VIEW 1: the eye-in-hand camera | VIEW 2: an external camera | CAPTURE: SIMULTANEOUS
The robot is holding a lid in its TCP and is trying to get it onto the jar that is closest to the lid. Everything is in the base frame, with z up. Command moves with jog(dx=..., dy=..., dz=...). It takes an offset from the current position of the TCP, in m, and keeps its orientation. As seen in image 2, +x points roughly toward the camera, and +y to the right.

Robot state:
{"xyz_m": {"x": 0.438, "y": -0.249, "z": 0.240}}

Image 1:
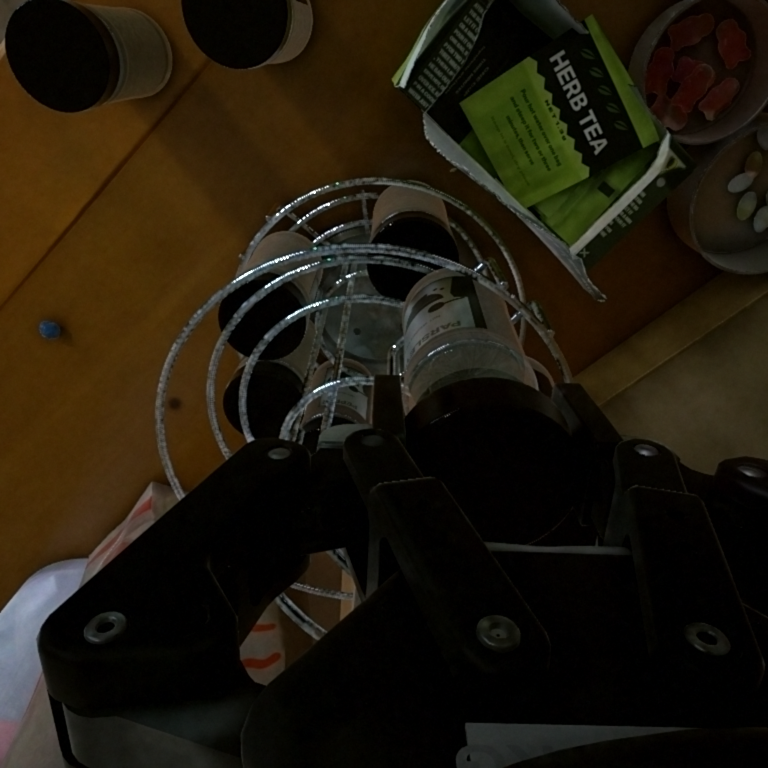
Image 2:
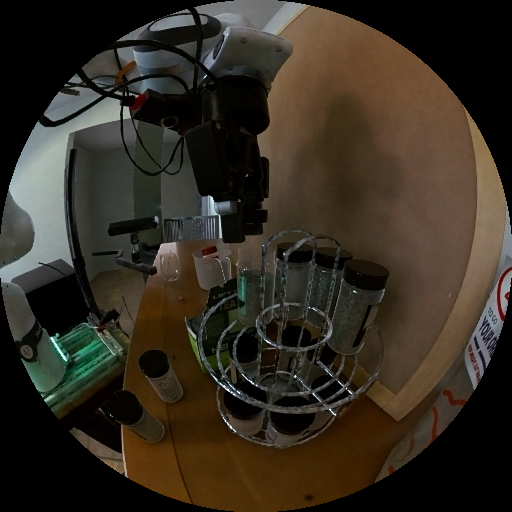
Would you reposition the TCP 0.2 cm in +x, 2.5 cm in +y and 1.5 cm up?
jog(dx=0.002, dy=0.025, dz=0.015)
